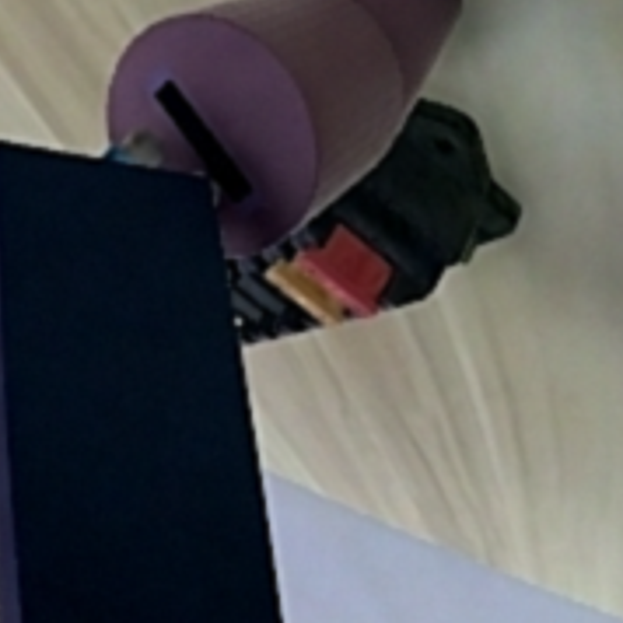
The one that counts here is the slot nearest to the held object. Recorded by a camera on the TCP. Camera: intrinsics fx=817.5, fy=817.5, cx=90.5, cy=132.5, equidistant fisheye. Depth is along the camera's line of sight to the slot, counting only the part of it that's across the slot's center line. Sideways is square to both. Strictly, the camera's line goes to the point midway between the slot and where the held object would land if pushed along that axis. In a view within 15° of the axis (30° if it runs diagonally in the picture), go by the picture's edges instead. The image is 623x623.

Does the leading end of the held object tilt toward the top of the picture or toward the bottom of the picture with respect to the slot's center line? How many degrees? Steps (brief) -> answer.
Leading end at (181, 157)
10 mm back along its center line: (149, 208)
If it were straight, that would be at (134, 181)
The difference has a component of 30.8 px toward the bottom of the picture
At about 8.18 px/mm, that's 30.8 / 8.18 = 3.8 mm
Its rear end leans asin(3.8 / 10) = 22° that way, so its leading end points toward the top of the picture
Final answer: 22 deg up
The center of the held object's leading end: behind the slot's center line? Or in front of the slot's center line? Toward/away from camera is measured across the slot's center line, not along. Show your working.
Leading end at (181, 157), slot at (202, 141)
Gap along the axis ≈ 2.4 mm
Pushed straight in, it lands at (191, 151)
Its miss has a component of 14.9 px away from the viewer
Scale that way ≈ 5.91 px/mm
Offset = 14.9 / 5.91 = 2.5 mm
Final answer: behind
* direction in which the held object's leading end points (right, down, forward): [0.46, -0.61, 0.65]
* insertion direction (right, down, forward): [0.65, -0.28, 0.71]
